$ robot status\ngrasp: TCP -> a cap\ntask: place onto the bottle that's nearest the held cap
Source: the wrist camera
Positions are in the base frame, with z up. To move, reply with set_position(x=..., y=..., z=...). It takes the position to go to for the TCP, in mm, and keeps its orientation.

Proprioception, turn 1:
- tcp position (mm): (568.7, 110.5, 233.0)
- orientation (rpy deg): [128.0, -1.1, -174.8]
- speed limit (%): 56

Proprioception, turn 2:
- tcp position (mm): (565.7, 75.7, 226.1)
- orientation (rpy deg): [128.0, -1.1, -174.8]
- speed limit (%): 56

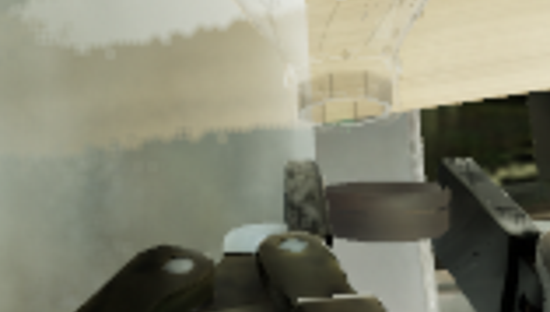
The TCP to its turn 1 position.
set_position(x=568.7, y=110.5, z=233.0)
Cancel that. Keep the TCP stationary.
set_position(x=565.7, y=75.7, z=226.1)
